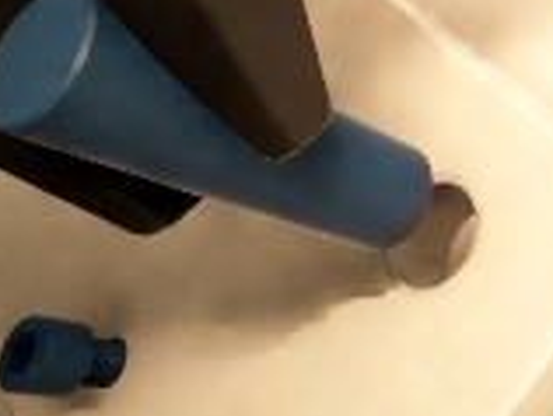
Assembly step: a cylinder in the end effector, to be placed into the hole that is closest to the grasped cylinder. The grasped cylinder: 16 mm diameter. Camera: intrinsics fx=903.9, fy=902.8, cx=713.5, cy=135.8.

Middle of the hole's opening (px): [431, 234]
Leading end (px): [390, 197]
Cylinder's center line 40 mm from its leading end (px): [123, 89]
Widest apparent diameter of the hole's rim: 109 px
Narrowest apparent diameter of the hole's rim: 79 px
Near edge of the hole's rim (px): [470, 249]
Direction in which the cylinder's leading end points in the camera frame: [0.41, 0.34, 0.84]
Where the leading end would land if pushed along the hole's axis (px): [445, 218]
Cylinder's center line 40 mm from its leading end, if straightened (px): [119, 93]
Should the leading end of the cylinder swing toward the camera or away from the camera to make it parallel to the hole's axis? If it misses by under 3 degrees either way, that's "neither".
neither
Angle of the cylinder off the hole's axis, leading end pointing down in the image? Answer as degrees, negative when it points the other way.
0.7
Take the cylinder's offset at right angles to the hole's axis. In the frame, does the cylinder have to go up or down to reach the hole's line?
It has to go down in the frame.
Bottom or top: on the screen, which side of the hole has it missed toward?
top
